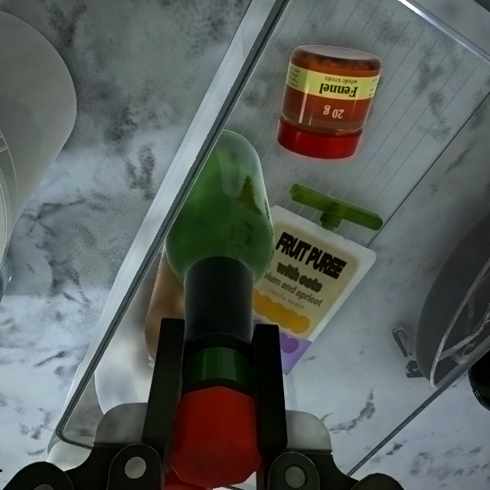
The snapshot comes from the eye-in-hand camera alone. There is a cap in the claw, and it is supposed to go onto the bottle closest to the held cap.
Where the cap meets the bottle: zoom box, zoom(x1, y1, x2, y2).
zoom(160, 360, 290, 490)
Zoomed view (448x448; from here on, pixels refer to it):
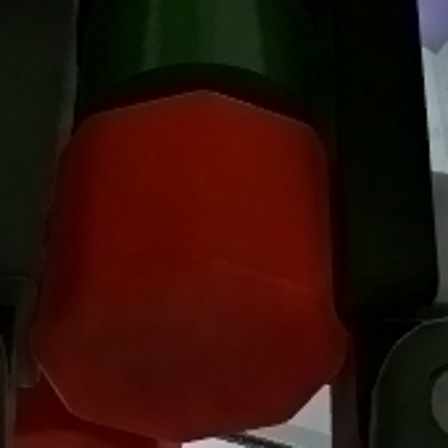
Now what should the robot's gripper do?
Move the cap 1.7 mm to the near side. Then push it straight on.
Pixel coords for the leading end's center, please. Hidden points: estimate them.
(192, 190)
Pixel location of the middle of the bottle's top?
(197, 147)
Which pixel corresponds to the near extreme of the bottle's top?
(199, 61)
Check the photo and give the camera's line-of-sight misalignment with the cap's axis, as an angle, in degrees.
53 deg
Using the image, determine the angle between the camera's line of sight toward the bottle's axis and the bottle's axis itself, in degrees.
51 deg
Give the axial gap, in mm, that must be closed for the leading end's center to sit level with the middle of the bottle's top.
2.9 mm
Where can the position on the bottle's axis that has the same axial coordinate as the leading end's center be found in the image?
(197, 177)
